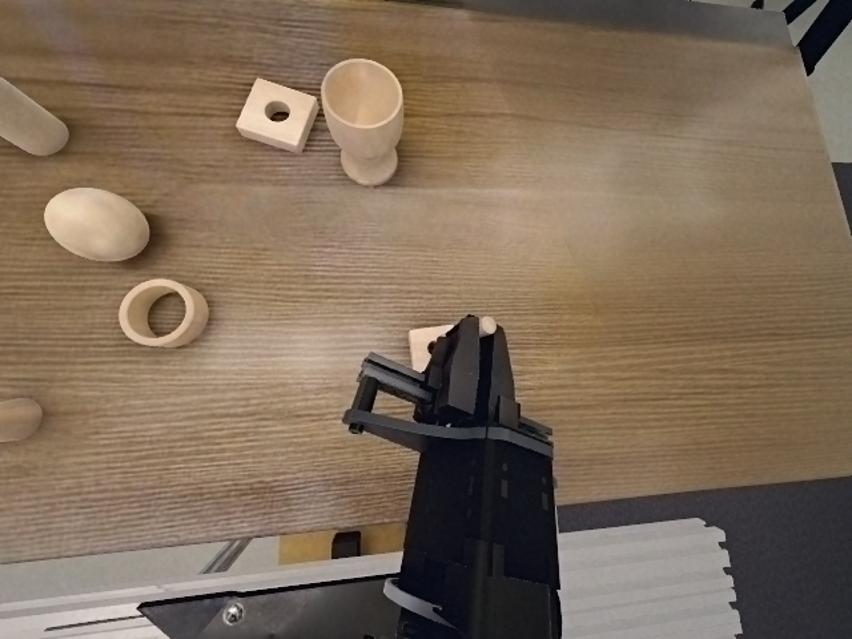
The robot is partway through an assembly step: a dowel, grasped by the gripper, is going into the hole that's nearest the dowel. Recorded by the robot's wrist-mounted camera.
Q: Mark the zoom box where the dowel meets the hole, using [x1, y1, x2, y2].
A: [360, 270, 500, 410]
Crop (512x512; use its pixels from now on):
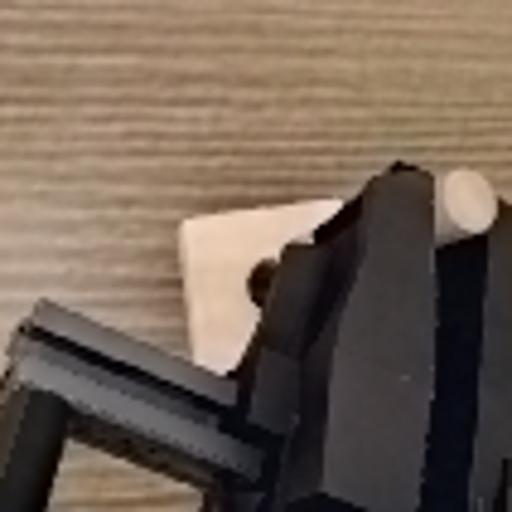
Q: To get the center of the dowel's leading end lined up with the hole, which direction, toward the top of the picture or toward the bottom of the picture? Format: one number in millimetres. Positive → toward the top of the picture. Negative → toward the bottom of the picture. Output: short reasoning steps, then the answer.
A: Leading end at [298, 263], hole at [274, 285]
Gap along the axis ≈ 4.5 mm
Pushed straight in, it lands at [294, 265]
Its miss has a component of 19.7 px toward the top of the picture
Scale that way ≈ 5.63 px/mm
Offset = 19.7 / 5.63 = 3.5 mm
Answer: -3.5
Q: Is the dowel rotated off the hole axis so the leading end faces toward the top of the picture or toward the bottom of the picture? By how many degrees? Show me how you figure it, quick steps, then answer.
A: Leading end at [298, 263]
30 mm back along its center line: [391, 226]
If it were straight, that would be at [332, 247]
The difference has a component of 22.5 px toward the top of the picture
At about 6.72 px/mm, that's 22.5 / 6.72 = 3.3 mm
Its tail end leans asin(3.3 / 30) = 6° that way, so its leading end points toward the bottom of the picture
Answer: 6 degrees down
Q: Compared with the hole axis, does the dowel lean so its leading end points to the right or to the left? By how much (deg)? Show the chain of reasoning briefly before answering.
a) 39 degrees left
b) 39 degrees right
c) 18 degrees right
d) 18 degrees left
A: Leading end at [298, 263]
30 mm back along its center line: [391, 226]
If it were straight, that would be at [332, 247]
The difference has a component of 62.3 px to the right
At about 6.55 px/mm, that's 62.3 / 6.55 = 9.5 mm
Its tail end leans asin(9.5 / 30) = 18° that way, so its leading end points to the left
Answer: d
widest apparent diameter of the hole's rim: 57 px
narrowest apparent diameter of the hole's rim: 55 px
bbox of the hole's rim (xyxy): [247, 257, 302, 313]
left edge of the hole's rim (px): [247, 285]
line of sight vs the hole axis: 9 degrees
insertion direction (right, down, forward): [-0.11, 0.16, 0.98]
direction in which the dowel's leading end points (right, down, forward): [-0.42, 0.25, 0.87]
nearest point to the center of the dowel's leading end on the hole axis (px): [278, 283]
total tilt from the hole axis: 20 degrees
